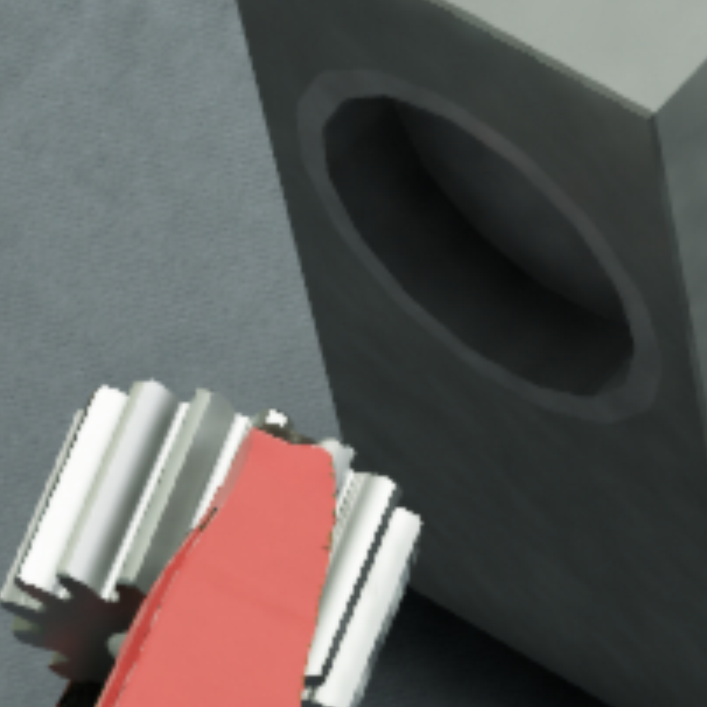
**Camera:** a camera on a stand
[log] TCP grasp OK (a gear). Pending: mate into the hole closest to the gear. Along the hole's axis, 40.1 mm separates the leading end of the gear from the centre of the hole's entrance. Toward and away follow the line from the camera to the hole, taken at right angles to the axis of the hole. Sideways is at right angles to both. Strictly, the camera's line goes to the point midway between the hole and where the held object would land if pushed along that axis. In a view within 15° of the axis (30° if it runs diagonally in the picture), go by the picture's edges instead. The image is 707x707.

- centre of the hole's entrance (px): (476, 247)
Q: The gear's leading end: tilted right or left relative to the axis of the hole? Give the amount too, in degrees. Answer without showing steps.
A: 20 deg left
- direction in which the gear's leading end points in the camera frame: [0.34, -0.84, 0.42]
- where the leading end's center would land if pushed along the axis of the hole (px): (471, 244)
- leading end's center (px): (251, 474)
